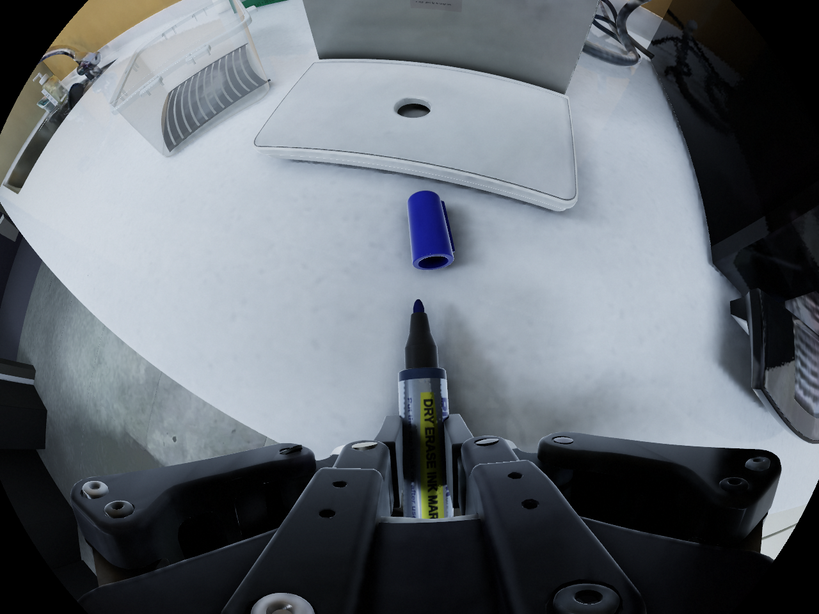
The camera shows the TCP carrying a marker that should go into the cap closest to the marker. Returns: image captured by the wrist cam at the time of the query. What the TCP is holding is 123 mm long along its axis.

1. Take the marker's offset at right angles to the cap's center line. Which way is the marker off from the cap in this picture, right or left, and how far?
Left, 8.6 mm

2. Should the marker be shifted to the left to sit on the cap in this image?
No

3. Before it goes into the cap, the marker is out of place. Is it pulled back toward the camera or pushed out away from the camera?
Pulled back

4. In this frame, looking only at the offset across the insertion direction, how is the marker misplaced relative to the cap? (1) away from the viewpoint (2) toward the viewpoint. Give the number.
2

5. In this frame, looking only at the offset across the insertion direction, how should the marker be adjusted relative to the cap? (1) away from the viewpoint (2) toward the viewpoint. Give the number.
1

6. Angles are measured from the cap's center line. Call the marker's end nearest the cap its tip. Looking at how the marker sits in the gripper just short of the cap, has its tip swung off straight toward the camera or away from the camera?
Its tip has swung 7.3° away from the camera.

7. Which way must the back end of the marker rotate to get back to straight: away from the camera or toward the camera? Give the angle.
Away from the camera, 7.3°

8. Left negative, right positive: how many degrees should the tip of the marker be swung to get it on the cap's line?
-3.4°

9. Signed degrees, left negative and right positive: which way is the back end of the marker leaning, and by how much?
-3.4°

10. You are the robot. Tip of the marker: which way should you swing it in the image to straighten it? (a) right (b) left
b
